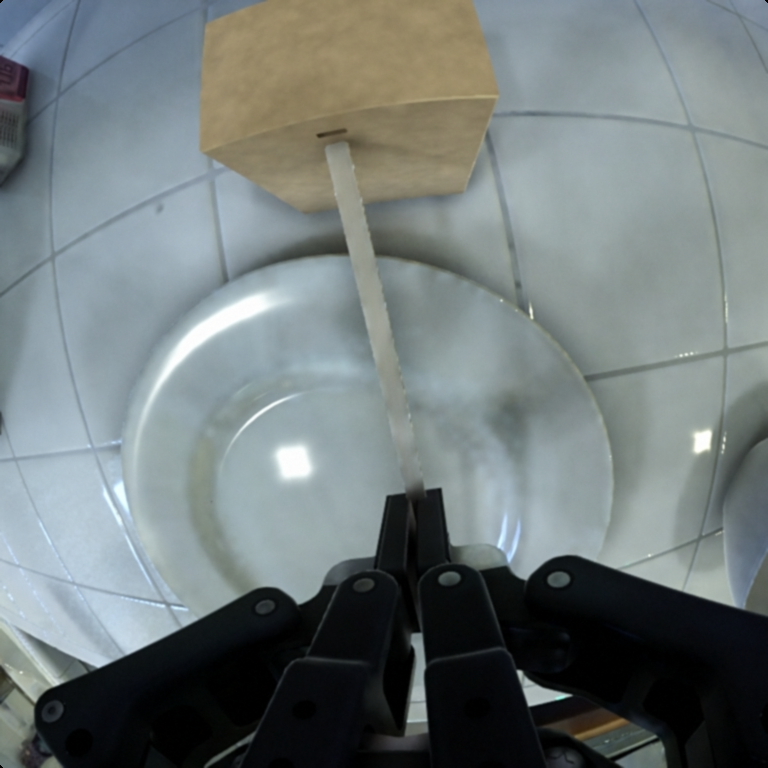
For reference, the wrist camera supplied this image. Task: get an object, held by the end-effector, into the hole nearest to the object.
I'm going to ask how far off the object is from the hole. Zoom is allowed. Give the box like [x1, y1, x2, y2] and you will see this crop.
[260, 70, 430, 240]
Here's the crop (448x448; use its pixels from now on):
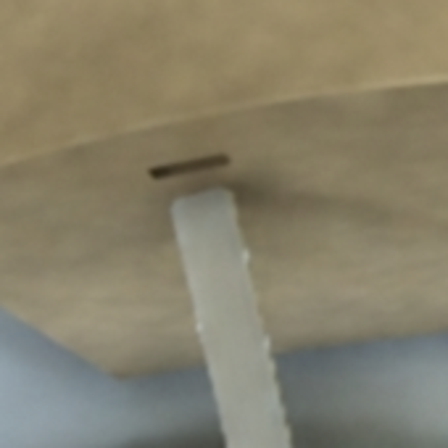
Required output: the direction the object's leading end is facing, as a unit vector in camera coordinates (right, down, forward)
[-0.21, -0.92, -0.32]
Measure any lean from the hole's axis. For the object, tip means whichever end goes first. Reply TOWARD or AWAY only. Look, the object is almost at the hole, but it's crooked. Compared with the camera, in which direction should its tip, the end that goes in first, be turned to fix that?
AWAY
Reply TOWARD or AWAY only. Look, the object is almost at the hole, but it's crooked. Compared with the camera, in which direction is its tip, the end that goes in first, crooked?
TOWARD
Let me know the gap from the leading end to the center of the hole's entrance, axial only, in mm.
0.8
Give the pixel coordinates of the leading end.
(200, 194)
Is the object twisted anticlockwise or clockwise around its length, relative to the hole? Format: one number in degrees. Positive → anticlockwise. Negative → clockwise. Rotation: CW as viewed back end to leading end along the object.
+1
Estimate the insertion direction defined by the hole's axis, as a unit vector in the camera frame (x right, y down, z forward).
[-0.11, -0.97, -0.22]
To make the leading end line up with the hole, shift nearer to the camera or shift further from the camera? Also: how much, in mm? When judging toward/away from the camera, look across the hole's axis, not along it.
4.3 mm nearer
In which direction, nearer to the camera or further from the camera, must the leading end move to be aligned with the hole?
nearer
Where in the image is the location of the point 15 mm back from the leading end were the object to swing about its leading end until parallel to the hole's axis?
(217, 357)
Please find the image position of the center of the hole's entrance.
(189, 166)
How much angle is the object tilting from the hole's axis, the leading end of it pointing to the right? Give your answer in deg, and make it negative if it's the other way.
-6
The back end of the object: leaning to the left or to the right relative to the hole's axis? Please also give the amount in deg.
6° right
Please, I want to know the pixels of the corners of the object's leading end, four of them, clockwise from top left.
(168, 201), (229, 184), (232, 188), (172, 205)
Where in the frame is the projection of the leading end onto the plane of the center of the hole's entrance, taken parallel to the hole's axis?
(199, 187)
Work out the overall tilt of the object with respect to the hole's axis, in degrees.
8
